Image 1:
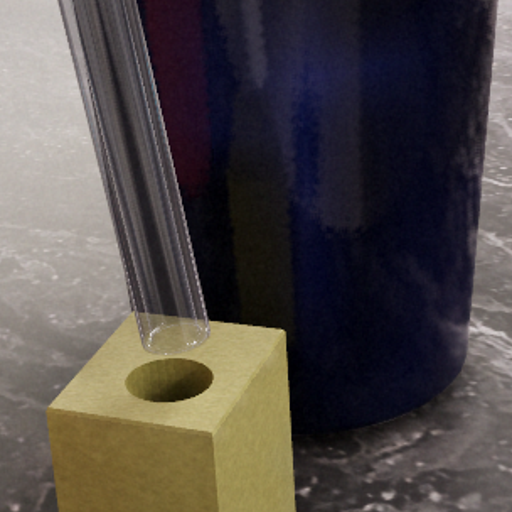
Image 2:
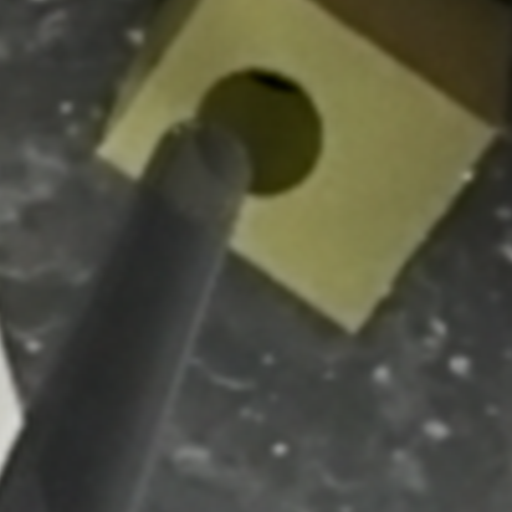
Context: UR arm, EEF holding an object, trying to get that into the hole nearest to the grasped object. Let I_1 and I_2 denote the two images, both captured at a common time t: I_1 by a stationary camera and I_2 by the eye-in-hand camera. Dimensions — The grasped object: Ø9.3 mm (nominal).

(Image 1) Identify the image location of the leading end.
(176, 338)
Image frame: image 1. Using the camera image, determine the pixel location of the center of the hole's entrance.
(169, 379)
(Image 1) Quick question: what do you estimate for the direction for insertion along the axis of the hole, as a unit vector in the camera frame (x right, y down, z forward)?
[0.10, 0.91, 0.39]
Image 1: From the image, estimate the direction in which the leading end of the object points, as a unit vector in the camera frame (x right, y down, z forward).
[0.23, 0.90, 0.38]
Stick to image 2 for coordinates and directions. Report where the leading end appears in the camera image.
(199, 170)
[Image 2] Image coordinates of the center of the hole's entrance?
(258, 133)
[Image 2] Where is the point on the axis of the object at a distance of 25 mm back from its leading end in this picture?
(173, 235)
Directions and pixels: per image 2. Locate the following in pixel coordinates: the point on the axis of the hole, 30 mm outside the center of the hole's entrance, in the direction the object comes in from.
(223, 251)
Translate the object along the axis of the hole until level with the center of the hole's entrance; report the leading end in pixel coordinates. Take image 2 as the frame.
(210, 138)
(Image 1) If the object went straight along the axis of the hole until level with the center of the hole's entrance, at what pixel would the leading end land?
(181, 394)
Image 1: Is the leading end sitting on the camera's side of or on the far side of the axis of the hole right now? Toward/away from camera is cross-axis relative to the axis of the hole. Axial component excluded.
camera's side
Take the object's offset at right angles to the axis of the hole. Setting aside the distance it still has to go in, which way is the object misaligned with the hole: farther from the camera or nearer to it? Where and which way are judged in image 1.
Nearer
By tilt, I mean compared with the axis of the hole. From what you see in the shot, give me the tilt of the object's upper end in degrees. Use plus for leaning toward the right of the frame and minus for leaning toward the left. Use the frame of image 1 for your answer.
-7°
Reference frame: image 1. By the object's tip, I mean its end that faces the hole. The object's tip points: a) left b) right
b
